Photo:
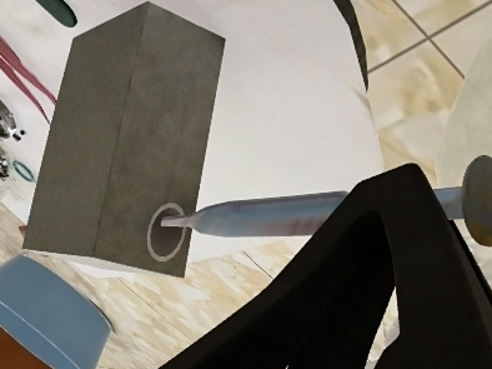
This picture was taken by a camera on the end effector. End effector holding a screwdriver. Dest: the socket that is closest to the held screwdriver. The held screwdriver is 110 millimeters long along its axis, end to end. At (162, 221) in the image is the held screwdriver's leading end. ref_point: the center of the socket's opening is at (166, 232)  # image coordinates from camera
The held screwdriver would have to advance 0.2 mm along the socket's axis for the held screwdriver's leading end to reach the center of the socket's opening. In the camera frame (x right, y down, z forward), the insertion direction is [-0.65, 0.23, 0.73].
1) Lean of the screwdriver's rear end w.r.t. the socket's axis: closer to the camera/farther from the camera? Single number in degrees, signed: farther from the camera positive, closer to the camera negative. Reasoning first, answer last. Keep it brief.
Leading end at (162, 221)
50 mm back along its center line: (274, 218)
If it were straight, that would be at (277, 219)
The difference has a component of 3.2 px closer to the camera
At about 3.06 px/mm, that's 3.2 / 3.06 = 1.0 mm
Its rear end leans asin(1.0 / 50) = 1° that way, so its leading end points farther from the camera
Answer: -1

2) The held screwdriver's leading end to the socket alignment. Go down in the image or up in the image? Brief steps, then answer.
Leading end at (162, 221), socket at (166, 232)
Gap along the axis ≈ 0.2 mm
Pushed straight in, it lands at (162, 221)
Its miss has a component of 10.5 px up in the image
Scale that way ≈ 3.33 px/mm
Offset = 10.5 / 3.33 = 3.2 mm
Answer: down

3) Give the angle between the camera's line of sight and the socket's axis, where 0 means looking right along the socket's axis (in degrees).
34°

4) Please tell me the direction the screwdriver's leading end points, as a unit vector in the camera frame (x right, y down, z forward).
[-0.63, 0.24, 0.74]

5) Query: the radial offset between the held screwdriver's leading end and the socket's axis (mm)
3.5 mm
